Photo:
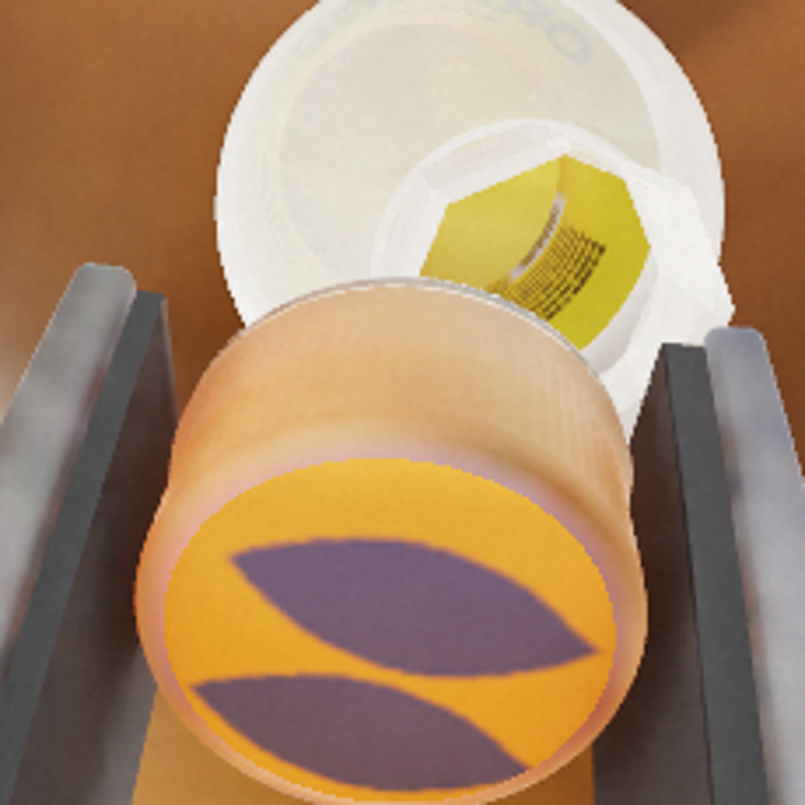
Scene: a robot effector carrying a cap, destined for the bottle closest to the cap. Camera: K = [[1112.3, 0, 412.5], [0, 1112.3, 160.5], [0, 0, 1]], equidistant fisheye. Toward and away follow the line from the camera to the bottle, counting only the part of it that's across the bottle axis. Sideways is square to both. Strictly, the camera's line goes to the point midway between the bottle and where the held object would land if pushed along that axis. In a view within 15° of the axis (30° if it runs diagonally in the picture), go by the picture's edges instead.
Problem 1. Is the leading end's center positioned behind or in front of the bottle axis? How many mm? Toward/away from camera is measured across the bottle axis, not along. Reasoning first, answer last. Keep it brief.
Leading end at [401, 485], bottle at [563, 317]
Gap along the axis ≈ 5.7 mm
Pushed straight on, it lands at [397, 458]
Its miss has a component of 67.4 px away from the viewer
Scale that way ≈ 11.91 px/mm
Offset = 67.4 / 11.91 = 5.7 mm
So: Behind, 5.7 mm
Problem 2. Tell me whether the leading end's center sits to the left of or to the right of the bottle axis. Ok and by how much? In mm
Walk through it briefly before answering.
Leading end at [401, 485], bottle at [563, 317]
Gap along the axis ≈ 5.7 mm
Pushed straight on, it lands at [397, 458]
Its miss has a component of 206.9 px to the left
Scale that way ≈ 12.72 px/mm
Offset = 206.9 / 12.72 = 16.3 mm
So: Left, 16.3 mm
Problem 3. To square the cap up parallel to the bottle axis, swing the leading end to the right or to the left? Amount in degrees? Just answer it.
Left, 8°
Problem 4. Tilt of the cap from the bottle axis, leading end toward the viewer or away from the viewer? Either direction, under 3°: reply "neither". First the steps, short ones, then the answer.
Leading end at [401, 485]
10 mm back along its center line: [395, 560]
If it were straight, that would be at [410, 542]
The difference has a component of 11.8 px away from the viewer
At about 13.37 px/mm, that's 11.8 / 13.37 = 0.9 mm
Its back end leans asin(0.9 / 10) = 5° that way, so its leading end points toward the viewer
So: Toward
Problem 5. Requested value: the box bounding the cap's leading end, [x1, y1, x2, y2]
[179, 274, 628, 658]
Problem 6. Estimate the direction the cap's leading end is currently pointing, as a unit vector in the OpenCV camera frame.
[0.04, -0.24, 0.97]
